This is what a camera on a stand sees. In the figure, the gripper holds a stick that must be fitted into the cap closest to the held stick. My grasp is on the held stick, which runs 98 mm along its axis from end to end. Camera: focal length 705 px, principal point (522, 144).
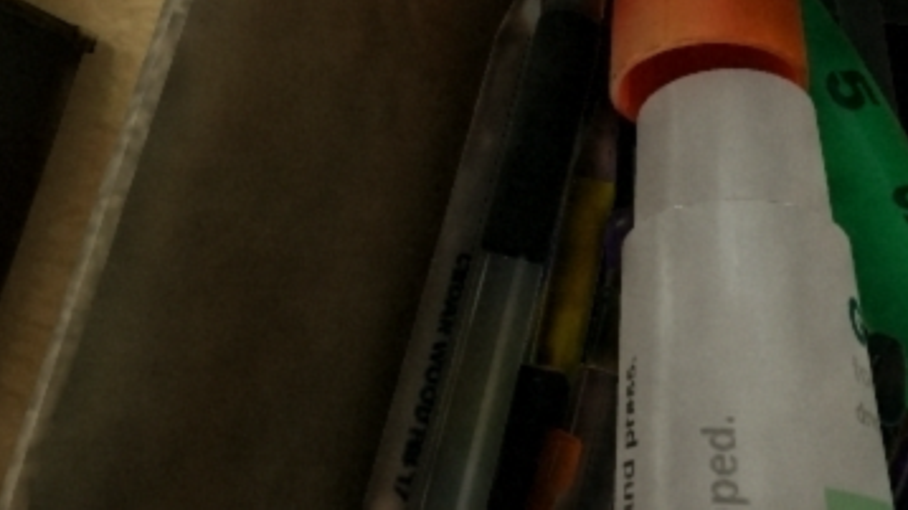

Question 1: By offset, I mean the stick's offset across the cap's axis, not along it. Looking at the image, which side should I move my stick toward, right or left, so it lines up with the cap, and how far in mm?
Left, 2.1 mm

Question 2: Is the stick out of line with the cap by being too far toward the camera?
No

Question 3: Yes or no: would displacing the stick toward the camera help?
Yes

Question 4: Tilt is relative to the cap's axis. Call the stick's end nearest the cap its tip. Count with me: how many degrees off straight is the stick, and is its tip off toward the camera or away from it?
7 degrees, away from the camera.

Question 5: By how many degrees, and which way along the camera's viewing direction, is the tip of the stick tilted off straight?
7° away from the camera
